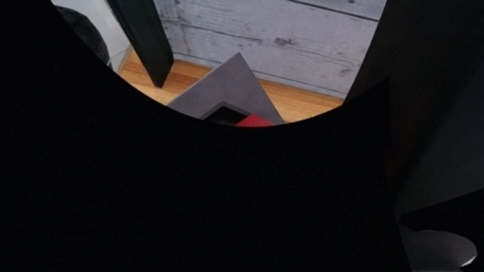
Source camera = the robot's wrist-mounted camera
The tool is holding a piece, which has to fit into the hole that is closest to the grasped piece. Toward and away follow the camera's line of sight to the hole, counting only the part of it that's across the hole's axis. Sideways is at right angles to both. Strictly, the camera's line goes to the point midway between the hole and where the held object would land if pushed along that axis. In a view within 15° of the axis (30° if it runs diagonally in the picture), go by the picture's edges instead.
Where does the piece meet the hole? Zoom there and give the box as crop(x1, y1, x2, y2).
crop(170, 50, 360, 240)
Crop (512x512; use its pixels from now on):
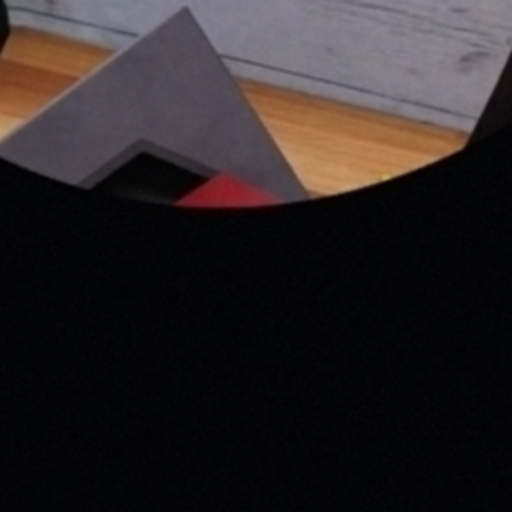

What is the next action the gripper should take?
Tilt the piece's rear end 12° to the right and 6° further from the camera, pivoting on its leading end. Move the piece 16.4 mm to the left and 7.9 mm nearer to the camera. Then push it straight in.

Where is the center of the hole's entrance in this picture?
[152, 232]

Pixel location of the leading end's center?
[228, 253]

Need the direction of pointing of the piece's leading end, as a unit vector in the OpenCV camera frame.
[0.09, -0.29, 0.95]

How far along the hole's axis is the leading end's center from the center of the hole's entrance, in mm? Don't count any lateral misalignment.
16.6 mm

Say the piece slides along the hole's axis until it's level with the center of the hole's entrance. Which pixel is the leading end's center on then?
[216, 233]
